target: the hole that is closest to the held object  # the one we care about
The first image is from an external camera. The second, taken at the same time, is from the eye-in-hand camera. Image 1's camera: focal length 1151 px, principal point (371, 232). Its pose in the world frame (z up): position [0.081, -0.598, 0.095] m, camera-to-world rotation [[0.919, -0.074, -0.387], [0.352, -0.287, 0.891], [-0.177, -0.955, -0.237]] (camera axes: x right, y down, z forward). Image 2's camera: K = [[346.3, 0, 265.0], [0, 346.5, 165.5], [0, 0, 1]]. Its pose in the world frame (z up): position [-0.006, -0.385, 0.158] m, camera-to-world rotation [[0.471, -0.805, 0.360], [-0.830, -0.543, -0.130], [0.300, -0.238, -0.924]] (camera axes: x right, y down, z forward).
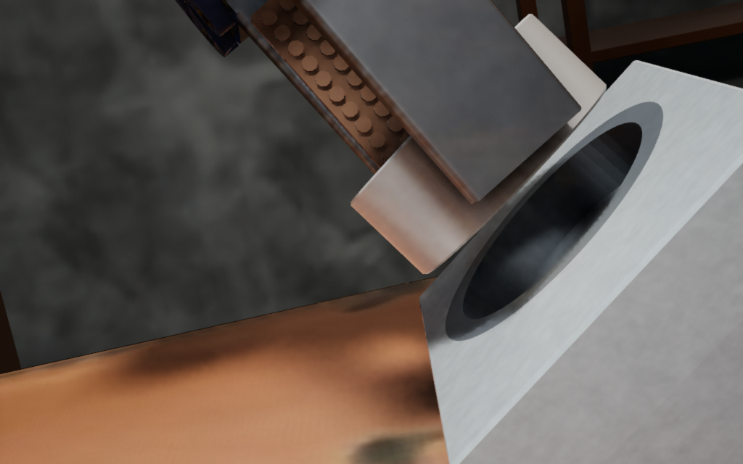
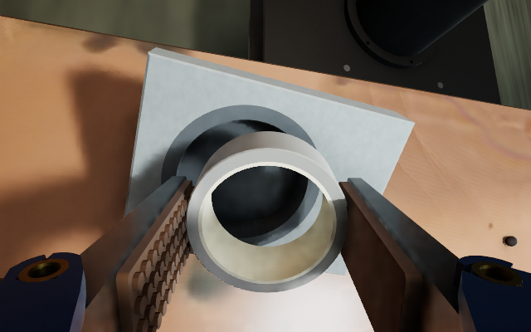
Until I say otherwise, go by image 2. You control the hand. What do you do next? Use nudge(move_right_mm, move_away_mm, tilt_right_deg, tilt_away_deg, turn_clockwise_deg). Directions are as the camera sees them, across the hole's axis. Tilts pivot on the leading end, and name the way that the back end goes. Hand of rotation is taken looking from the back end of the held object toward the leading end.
nudge(-6.6, -1.7, 6, 5, 0)
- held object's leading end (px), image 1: (514, 181)
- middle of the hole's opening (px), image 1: (548, 219)
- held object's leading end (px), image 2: (266, 198)
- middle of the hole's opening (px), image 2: (243, 183)
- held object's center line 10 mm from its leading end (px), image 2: (267, 213)
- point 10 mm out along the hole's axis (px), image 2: (245, 197)
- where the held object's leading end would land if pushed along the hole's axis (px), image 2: (262, 183)
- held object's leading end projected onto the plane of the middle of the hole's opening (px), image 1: (560, 221)
